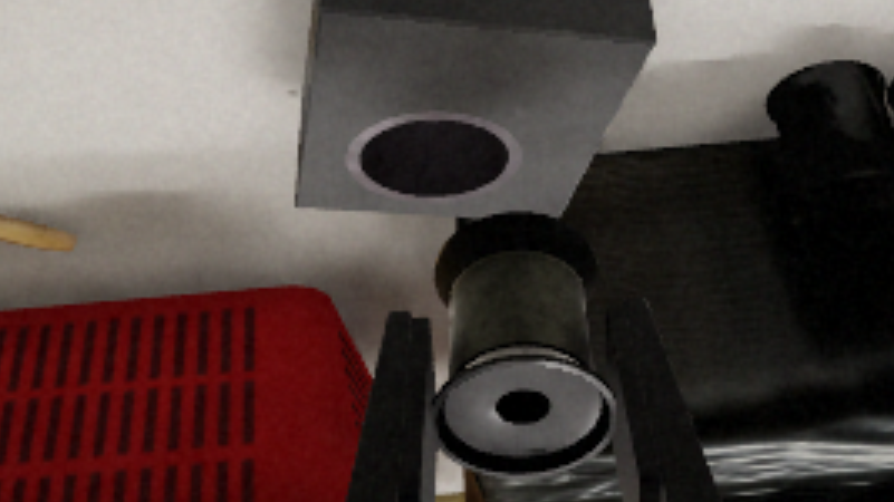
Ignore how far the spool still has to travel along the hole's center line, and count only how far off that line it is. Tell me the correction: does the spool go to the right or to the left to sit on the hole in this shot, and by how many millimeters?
To the left, 15 millimeters
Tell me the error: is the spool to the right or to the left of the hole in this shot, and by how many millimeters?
To the right, 15 millimeters
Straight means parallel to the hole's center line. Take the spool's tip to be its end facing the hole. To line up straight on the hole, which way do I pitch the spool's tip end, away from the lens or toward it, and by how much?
Toward the lens, 19°
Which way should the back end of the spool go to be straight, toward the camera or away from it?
Away from the camera, by 19°.
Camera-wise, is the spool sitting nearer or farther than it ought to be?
nearer
